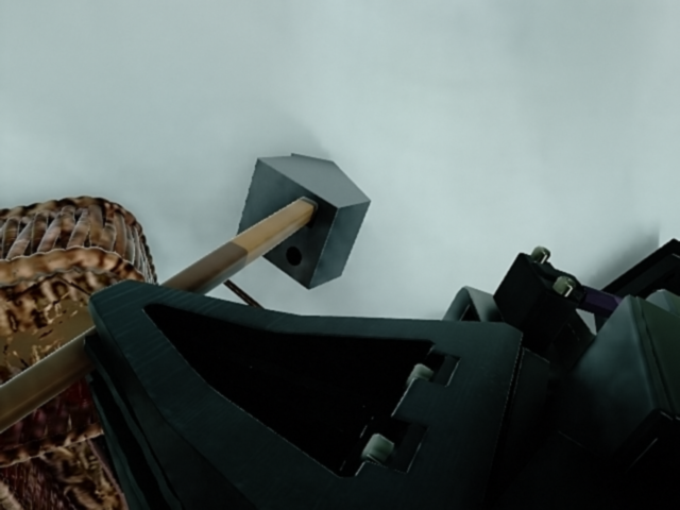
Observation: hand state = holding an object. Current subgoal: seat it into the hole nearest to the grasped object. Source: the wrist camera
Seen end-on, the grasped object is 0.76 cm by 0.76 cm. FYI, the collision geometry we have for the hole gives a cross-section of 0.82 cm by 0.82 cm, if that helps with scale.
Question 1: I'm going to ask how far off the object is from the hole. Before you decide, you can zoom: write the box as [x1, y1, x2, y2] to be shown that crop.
[240, 170, 350, 280]
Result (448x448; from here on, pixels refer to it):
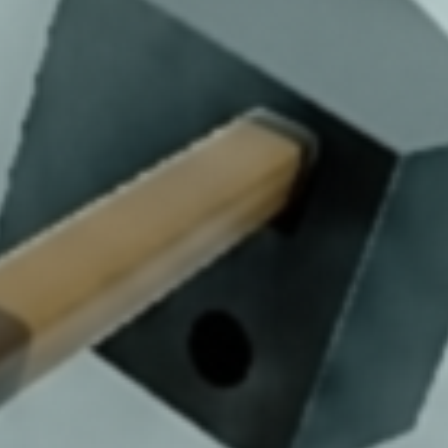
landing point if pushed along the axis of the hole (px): (288, 150)

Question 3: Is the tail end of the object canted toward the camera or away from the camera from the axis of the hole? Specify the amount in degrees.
toward, 12.9°

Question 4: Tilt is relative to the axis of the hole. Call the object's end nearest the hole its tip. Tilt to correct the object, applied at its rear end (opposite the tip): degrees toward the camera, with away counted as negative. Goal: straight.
-12.9°
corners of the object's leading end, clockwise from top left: (256, 101), (326, 133), (301, 202), (233, 169)
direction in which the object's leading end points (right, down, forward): [0.32, -0.34, 0.89]

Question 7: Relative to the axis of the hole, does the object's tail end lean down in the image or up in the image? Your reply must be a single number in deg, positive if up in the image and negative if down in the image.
-9.9

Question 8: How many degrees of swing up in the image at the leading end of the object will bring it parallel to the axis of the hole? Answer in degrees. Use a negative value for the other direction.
-9.9
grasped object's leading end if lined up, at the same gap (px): (267, 188)

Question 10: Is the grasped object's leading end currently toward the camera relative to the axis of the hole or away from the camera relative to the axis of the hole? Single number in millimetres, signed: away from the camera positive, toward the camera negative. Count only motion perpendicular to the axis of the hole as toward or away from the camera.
-2.4
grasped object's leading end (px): (279, 151)

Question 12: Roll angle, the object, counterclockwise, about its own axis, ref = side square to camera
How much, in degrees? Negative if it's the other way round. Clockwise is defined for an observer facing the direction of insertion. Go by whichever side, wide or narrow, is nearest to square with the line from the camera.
34.3
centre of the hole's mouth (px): (276, 186)
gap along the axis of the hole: 1.4 mm
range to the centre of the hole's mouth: 19.2 cm
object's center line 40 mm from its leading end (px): (85, 277)
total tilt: 16.2°
